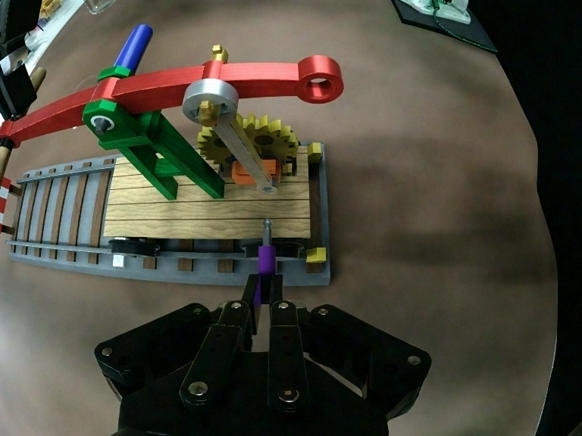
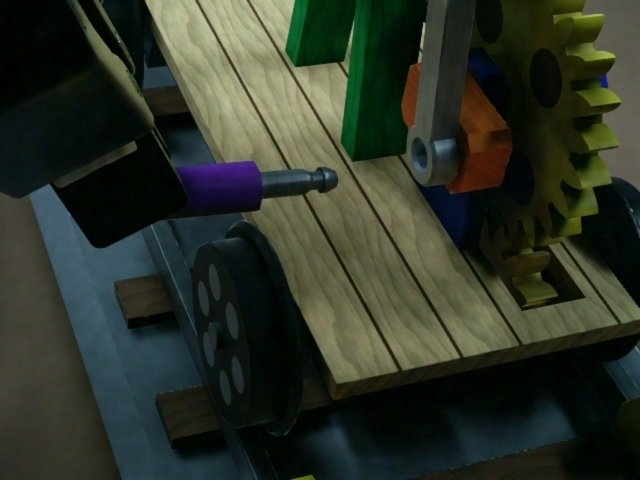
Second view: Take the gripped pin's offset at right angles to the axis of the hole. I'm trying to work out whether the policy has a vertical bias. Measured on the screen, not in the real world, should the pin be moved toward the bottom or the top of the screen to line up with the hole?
Top

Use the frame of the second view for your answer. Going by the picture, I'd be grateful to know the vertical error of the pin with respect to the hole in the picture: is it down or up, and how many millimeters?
Down, 2.2 mm

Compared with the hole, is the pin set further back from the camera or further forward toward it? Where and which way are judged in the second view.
Further back

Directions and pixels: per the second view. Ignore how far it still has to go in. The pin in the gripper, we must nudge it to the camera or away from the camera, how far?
To the camera, 2.2 mm.

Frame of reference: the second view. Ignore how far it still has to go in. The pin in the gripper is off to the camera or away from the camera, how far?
Away from the camera, 2.2 mm.

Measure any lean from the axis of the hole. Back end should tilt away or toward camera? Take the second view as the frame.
away

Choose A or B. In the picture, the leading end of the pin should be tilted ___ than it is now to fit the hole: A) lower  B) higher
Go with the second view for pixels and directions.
B

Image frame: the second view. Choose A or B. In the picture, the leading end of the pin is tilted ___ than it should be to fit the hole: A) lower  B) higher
A
